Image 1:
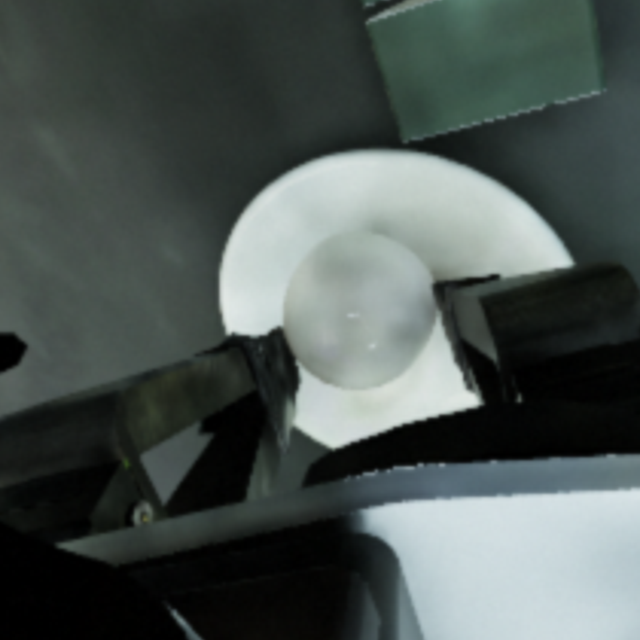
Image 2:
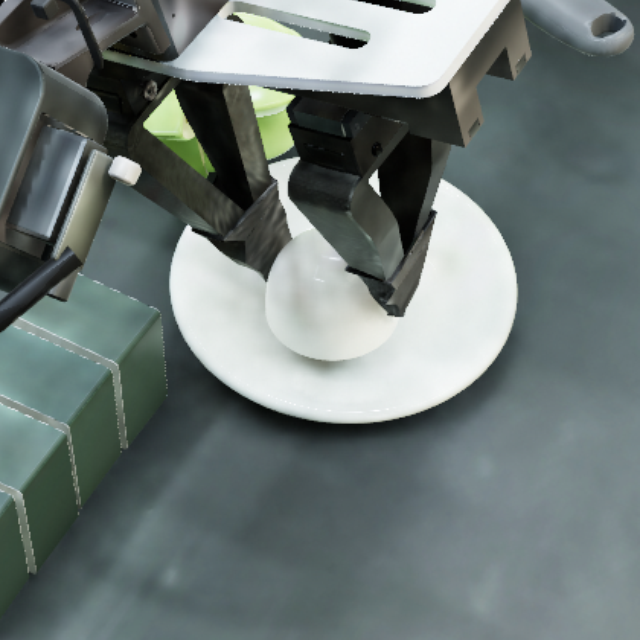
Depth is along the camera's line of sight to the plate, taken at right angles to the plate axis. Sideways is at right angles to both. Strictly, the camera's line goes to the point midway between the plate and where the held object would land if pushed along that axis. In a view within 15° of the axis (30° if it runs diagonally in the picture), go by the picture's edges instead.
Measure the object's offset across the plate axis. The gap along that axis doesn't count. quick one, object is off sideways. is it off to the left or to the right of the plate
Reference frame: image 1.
to the left
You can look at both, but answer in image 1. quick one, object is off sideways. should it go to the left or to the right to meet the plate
to the right
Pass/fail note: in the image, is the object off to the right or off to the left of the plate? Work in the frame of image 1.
Off to the left
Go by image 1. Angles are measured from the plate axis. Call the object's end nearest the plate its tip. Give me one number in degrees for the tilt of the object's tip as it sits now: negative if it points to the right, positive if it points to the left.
+2°
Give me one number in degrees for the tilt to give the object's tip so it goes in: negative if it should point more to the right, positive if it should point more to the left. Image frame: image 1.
-2°
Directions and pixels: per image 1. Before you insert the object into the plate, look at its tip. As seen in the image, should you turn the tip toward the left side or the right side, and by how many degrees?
The right side, 2 degrees
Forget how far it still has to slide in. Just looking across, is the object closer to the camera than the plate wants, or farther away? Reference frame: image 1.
closer
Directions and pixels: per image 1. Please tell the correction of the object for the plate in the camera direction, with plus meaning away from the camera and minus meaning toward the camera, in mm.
+8.2 mm
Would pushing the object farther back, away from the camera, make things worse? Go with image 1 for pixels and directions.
No
